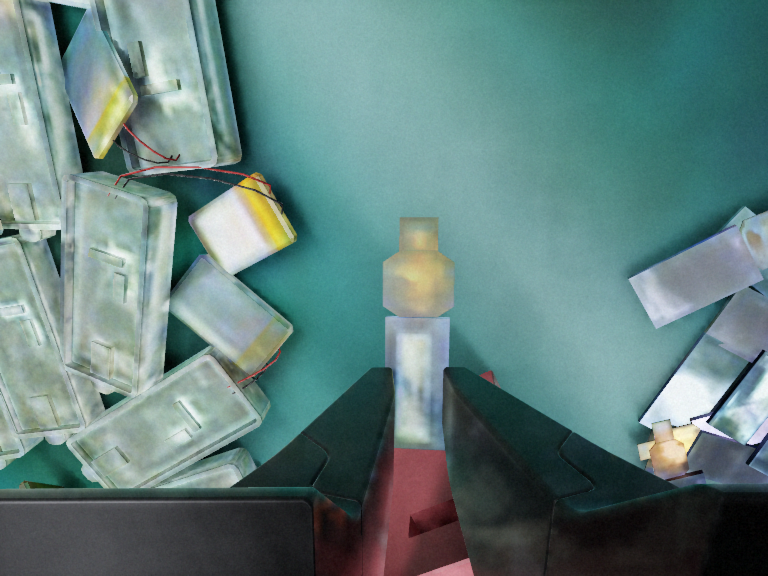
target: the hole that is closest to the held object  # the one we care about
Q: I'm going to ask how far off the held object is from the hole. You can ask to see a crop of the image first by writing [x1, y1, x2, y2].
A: [120, 116, 580, 576]
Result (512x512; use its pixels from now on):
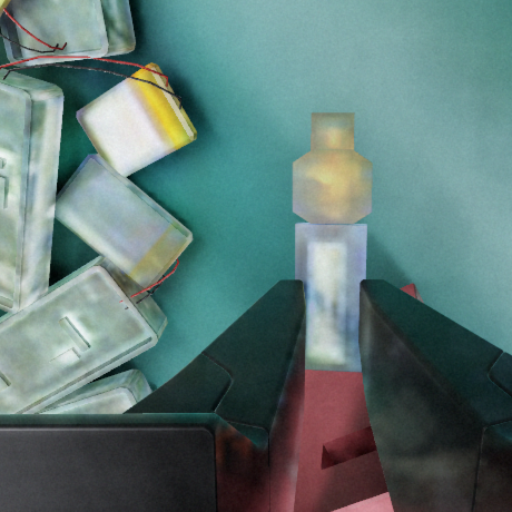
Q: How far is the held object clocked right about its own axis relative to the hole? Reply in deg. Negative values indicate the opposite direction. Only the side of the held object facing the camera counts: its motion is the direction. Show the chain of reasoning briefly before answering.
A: Across its leading end, its midline runs from (295,367) to (363,370)
Matched to the hole, that would run from (295,367) to (363,371)
So it's rolled about 2° right
Final answer: 2
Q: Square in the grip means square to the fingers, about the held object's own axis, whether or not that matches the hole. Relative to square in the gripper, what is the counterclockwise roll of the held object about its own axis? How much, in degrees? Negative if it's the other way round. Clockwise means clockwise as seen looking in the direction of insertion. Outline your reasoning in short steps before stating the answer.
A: Across its leading end, its midline runs from (295,367) to (363,370)
Square in the fingers, that would run from (294,369) to (363,369)
So it's rolled about 7° clockwise
Final answer: -7
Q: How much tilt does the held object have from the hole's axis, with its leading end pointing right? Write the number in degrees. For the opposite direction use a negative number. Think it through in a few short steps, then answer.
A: Leading end at (329,369)
30 mm back along its center line: (330,197)
If it were straight, that would be at (248,219)
The difference has a component of 83.0 px right
At about 6.05 px/mm, that's 83.0 / 6.05 = 13.7 mm
Its back end leans asin(13.7 / 30) = 27° that way, so its leading end points left
Final answer: -27
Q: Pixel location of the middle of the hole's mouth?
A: (366,440)
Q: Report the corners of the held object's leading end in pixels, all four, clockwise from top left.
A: (295,366), (363,369), (363,372), (294,369)
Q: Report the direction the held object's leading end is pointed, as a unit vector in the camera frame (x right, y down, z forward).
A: [0.00, 0.99, 0.14]
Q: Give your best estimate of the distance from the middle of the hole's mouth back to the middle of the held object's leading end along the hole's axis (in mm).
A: 15.2 mm
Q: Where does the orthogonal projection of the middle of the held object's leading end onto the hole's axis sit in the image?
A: (328,370)
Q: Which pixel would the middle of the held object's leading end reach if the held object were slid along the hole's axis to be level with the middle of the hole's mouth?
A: (367,439)
